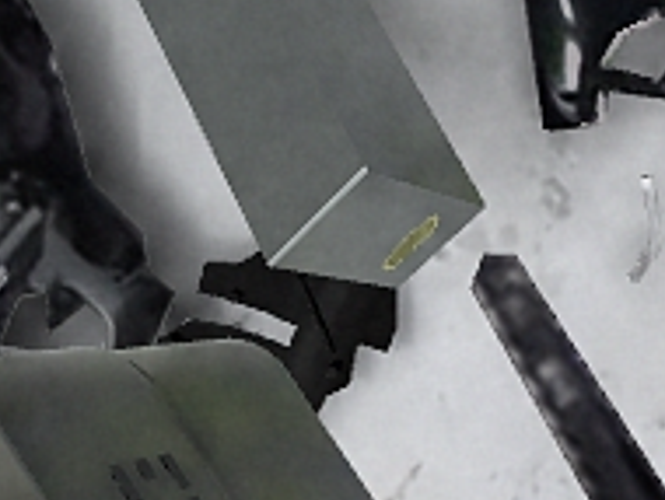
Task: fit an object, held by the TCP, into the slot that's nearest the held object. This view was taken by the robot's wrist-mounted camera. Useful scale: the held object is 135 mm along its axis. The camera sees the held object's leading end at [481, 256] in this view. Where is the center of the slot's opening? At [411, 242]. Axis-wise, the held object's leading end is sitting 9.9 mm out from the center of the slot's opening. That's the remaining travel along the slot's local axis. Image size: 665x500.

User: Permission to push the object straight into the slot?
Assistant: No. Shift the object 10 mm left and 2 mm farther from the camera. Then slide it straight in.
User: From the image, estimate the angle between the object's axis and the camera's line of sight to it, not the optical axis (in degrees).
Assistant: 63
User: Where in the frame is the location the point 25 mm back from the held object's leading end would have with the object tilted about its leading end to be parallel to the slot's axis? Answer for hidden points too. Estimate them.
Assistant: [548, 373]
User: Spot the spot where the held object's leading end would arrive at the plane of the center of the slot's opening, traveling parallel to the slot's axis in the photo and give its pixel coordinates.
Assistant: [456, 211]
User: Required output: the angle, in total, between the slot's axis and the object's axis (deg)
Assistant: 2
